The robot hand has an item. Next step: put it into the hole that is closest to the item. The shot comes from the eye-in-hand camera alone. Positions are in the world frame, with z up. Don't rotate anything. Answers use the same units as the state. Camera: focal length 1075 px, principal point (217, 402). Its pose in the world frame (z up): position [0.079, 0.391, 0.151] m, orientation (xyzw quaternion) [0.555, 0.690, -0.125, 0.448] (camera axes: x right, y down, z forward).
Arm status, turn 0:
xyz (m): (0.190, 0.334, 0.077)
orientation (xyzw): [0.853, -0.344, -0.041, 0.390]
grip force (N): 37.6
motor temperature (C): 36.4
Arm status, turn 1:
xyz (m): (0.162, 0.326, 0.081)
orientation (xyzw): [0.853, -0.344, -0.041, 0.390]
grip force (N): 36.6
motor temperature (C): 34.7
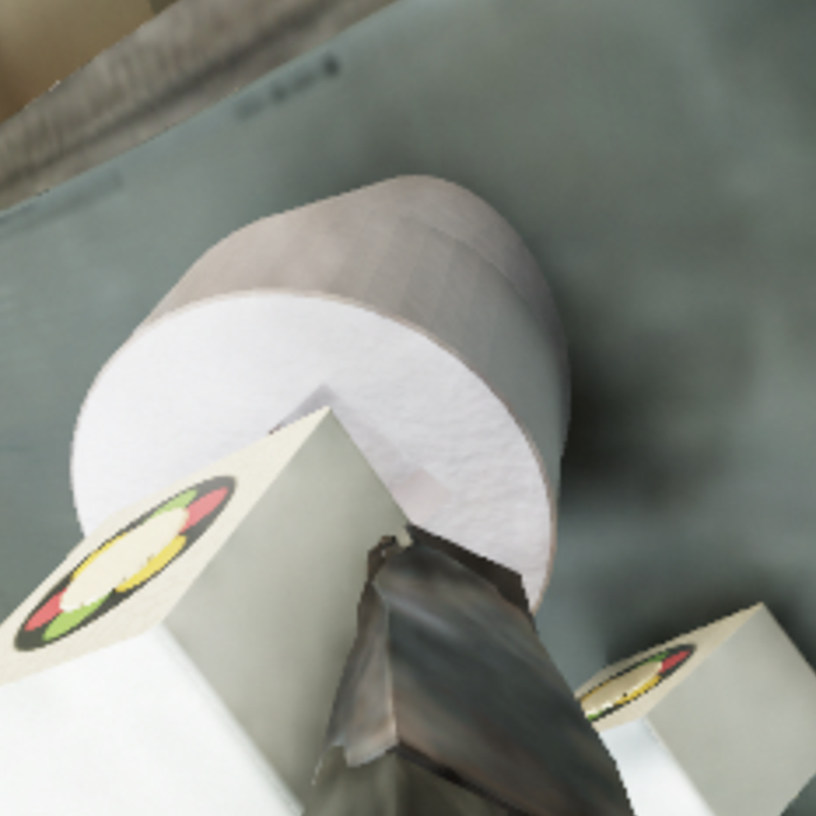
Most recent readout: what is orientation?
[0.853, -0.344, -0.041, 0.390]

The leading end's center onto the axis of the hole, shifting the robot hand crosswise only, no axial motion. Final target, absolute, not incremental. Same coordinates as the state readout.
(0.182, 0.323, 0.083)

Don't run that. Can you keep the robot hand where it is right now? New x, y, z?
(0.162, 0.326, 0.081)
